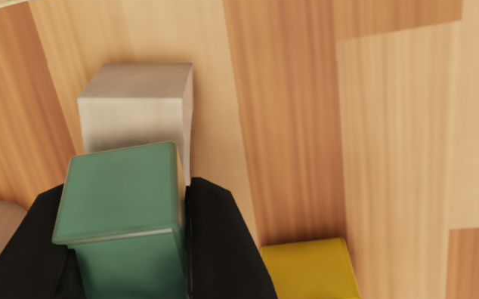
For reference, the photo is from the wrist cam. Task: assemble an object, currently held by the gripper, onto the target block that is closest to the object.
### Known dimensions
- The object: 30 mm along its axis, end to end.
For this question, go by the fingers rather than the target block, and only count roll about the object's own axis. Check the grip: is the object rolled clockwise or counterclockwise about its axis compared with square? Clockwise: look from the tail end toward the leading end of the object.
Counterclockwise
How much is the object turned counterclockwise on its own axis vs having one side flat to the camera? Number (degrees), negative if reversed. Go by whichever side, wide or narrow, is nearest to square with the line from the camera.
16
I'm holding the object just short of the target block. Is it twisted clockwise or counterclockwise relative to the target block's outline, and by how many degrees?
Counterclockwise, 8 degrees.
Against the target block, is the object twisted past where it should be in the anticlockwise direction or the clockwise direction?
anticlockwise
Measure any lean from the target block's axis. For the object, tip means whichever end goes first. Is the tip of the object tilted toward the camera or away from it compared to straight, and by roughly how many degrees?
Toward the camera, 7°
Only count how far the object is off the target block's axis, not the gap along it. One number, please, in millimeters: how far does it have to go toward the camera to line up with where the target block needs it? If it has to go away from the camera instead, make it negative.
-8.3 mm
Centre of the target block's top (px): (136, 194)
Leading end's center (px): (133, 186)
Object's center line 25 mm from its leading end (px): (128, 259)
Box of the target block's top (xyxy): [75, 97, 188, 277]
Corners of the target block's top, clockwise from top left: (75, 97), (182, 97), (188, 277), (99, 269)
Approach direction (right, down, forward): [0.21, -0.47, 0.86]
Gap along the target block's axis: 8.4 mm
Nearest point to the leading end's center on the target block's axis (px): (130, 210)
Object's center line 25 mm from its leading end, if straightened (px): (111, 244)
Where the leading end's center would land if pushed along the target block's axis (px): (139, 170)
